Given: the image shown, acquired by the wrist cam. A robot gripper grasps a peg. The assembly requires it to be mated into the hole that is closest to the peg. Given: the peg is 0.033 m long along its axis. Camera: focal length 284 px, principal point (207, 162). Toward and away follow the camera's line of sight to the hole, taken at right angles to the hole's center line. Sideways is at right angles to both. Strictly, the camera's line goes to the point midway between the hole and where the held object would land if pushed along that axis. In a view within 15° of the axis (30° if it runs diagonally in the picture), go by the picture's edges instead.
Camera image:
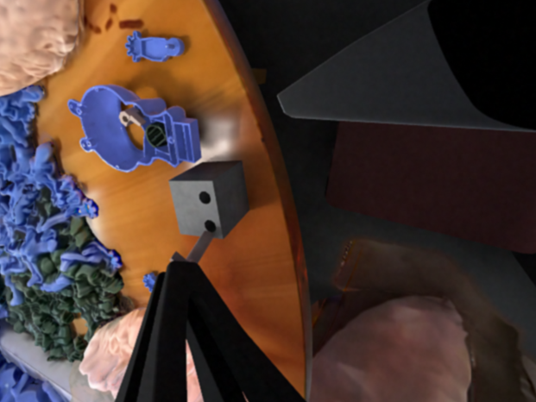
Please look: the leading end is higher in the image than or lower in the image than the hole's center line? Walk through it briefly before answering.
Leading end at (207, 235), hole at (210, 226)
Gap along the axis ≈ 3.4 mm
Pushed straight in, it lands at (210, 232)
Its miss has a component of 5.1 px down in the image
Scale that way ≈ 1.82 px/mm
Offset = 5.1 / 1.82 = 2.8 mm
=> lower
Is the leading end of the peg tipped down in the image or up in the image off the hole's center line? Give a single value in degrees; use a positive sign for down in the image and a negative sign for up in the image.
-9
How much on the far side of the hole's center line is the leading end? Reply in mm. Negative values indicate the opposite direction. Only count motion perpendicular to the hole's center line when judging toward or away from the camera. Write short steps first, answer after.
Leading end at (207, 235), hole at (210, 226)
Gap along the axis ≈ 3.4 mm
Pushed straight in, it lands at (210, 232)
Its miss has a component of 3.8 px away from the camera
Scale that way ≈ 1.34 px/mm
Offset = 3.8 / 1.34 = 2.8 mm
=> 2.8
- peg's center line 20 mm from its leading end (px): (192, 259)
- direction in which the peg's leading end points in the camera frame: [0.38, -0.38, 0.85]
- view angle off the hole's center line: 42 degrees
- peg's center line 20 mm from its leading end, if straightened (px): (187, 255)
